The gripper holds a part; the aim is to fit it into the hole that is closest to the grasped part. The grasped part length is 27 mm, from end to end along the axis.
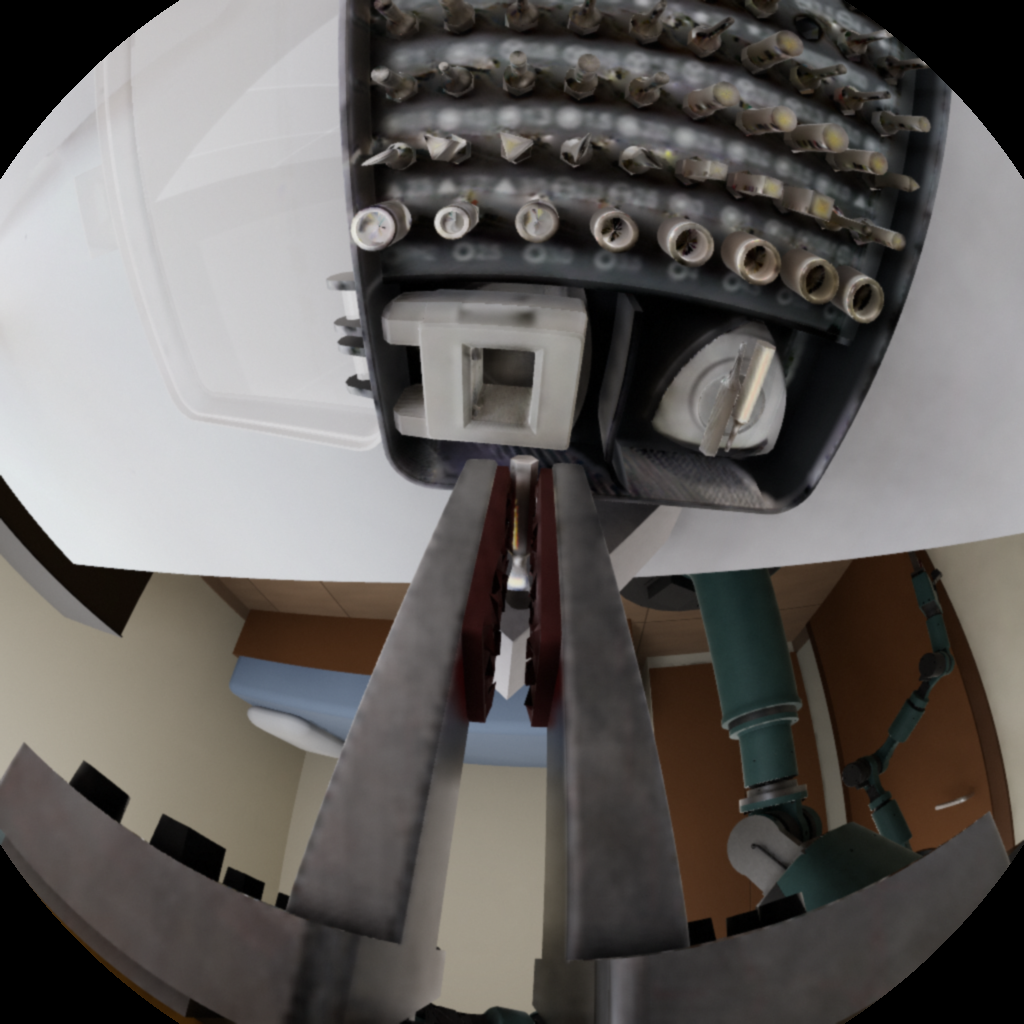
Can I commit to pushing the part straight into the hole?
Not yet. Tilt the part's back end 18° closer to the camera, pivoting on its leading end. Then guide it straight in.
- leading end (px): [518, 589]
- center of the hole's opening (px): [520, 596]
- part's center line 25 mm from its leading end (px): [524, 471]
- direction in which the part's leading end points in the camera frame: [-0.03, 0.88, 0.48]
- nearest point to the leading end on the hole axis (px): [521, 588]
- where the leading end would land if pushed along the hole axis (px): [517, 597]
